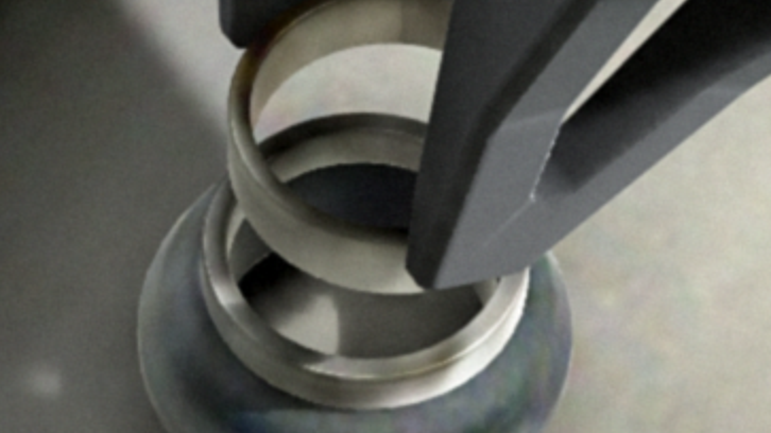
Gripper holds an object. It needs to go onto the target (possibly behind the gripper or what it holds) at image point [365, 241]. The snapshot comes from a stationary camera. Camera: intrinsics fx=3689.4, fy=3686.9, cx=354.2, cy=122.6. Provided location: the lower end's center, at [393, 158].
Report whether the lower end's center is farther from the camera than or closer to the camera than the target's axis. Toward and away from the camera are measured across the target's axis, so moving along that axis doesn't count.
farther
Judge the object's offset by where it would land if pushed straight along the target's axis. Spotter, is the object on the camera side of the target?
No
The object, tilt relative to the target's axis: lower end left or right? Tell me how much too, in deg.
0°
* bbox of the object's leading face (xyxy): [228, 28, 556, 294]
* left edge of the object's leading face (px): [228, 150]
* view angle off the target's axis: 35°
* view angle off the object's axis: 36°
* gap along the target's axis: 13.2 mm
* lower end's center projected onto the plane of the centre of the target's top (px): [389, 231]
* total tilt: 1°
